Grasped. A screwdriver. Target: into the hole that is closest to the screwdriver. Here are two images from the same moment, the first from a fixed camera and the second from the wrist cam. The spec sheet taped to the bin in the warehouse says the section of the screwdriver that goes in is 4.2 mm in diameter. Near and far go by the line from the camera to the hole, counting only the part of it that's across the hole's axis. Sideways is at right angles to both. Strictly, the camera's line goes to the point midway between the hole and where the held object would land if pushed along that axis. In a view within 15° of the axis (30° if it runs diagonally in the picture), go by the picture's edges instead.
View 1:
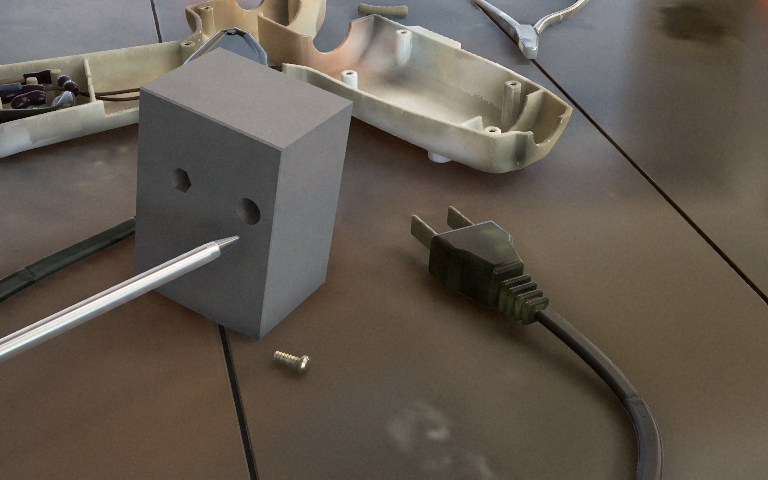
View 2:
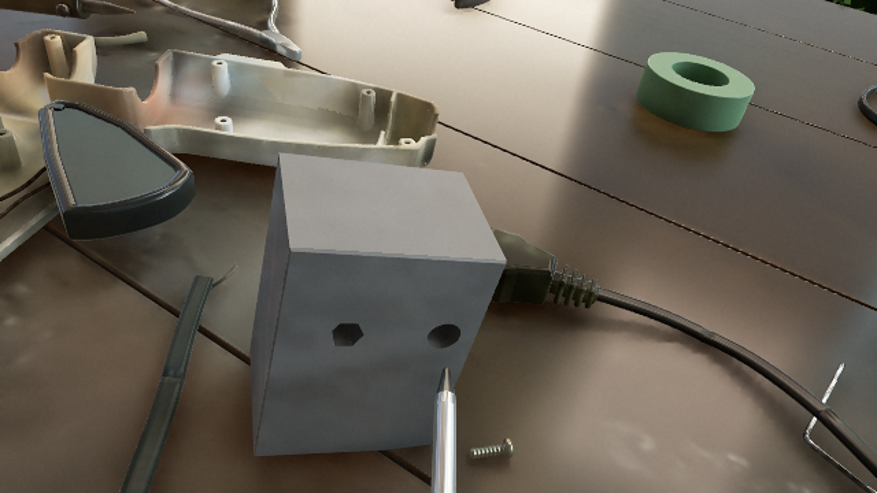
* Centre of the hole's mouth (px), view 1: [248, 211]
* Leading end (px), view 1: [238, 238]
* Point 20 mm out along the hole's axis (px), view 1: [194, 249]
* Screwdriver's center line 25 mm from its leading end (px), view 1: [149, 280]
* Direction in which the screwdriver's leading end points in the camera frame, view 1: [0.69, -0.37, 0.62]
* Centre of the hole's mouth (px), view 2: [443, 336]
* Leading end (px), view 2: [446, 369]
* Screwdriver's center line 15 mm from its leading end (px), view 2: [445, 433]
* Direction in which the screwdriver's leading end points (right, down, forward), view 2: [0.02, -0.63, 0.78]
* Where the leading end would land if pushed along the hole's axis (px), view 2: [441, 353]
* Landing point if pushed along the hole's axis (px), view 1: [249, 230]
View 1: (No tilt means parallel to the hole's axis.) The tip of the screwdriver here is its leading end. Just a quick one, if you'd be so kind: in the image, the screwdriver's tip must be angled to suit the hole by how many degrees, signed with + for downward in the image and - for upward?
-9°
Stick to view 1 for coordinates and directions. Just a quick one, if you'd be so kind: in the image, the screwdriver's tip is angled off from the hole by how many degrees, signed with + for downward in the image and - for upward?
+9°
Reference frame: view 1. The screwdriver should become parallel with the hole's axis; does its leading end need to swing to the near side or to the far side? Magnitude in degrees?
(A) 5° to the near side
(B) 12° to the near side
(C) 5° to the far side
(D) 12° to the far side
D
